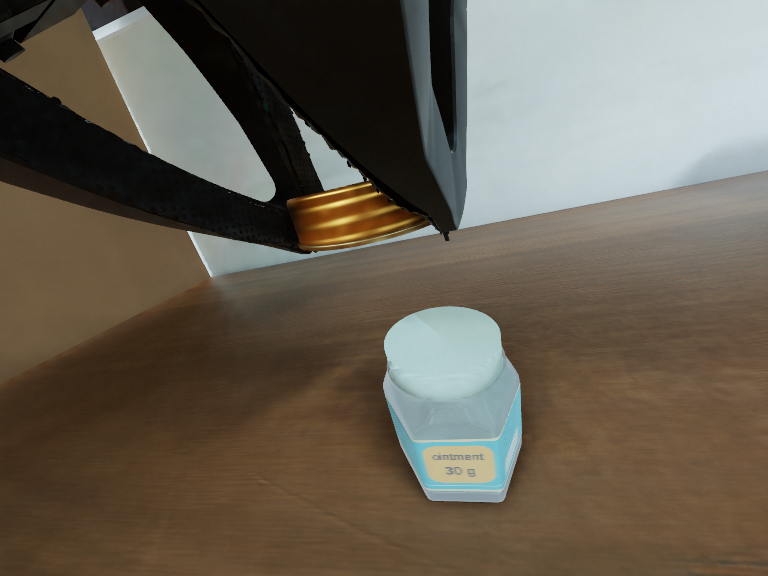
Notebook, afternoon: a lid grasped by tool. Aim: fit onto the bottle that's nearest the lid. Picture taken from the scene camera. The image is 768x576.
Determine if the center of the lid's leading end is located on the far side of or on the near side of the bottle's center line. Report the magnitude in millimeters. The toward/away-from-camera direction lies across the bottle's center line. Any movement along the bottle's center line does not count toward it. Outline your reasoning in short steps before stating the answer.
Leading end at (372, 227), bottle at (439, 334)
Gap along the axis ≈ 34.9 mm
Pushed straight on, it lands at (398, 334)
Its miss has a component of 7.0 px to the far side
Scale that way ≈ 1.79 px/mm
Offset = 7.0 / 1.79 = 3.9 mm
Answer: far side, 3.9 mm

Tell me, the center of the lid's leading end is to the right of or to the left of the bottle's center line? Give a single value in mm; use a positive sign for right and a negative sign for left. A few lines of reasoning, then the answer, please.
Leading end at (372, 227), bottle at (439, 334)
Gap along the axis ≈ 34.9 mm
Pushed straight on, it lands at (398, 334)
Its miss has a component of 39.4 px left
Scale that way ≈ 3.23 px/mm
Offset = 39.4 / 3.23 = 12.2 mm
Answer: -12.2
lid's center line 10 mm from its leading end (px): (363, 188)
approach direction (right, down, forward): [0.22, 0.90, 0.37]
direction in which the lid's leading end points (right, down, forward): [0.21, 0.90, 0.39]
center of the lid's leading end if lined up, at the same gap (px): (418, 218)
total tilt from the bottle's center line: 1°
